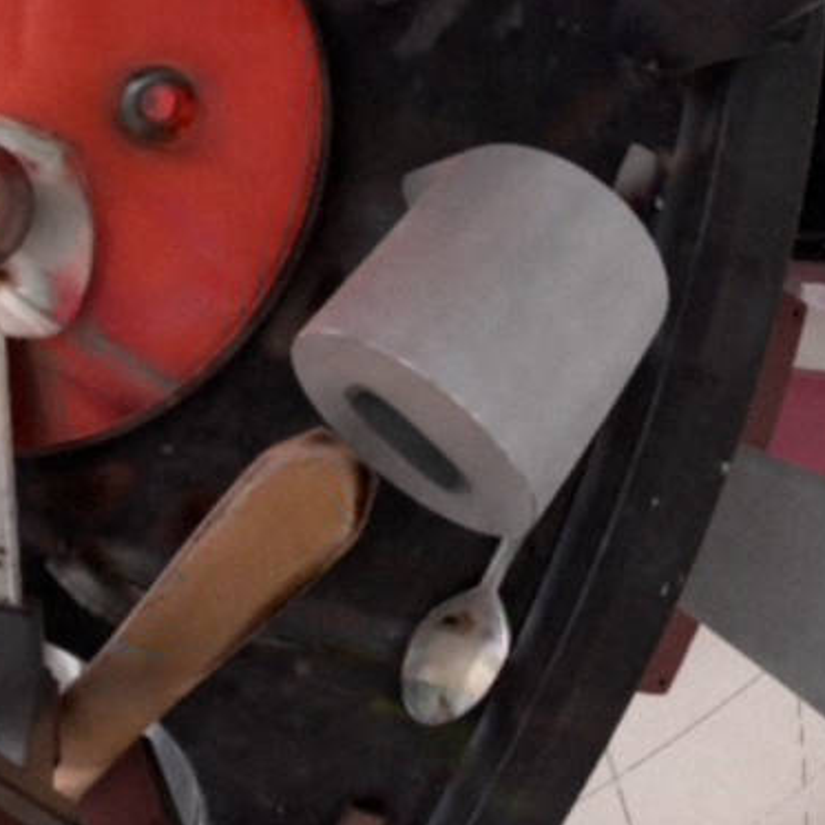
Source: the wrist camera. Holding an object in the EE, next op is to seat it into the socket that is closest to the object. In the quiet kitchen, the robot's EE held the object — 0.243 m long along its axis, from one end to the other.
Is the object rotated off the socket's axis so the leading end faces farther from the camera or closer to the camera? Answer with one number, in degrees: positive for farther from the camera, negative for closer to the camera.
-14
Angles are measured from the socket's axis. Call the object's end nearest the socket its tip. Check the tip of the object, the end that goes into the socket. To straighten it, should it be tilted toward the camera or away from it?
Away from it
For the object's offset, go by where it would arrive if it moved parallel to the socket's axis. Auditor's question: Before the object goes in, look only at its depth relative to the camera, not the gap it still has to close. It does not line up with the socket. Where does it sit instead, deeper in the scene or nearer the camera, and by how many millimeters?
Deeper in the scene, 11 mm
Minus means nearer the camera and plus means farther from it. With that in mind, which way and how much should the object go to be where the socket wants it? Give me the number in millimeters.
-11 mm
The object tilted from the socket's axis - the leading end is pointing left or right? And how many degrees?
right, 3°
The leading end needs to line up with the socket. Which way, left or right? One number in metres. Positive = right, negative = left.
0.008
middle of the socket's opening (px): (407, 441)
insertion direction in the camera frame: [0.65, -0.74, 0.18]
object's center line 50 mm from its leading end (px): (195, 617)
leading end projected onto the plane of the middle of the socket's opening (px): (367, 430)
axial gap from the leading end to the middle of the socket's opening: 0.006 m
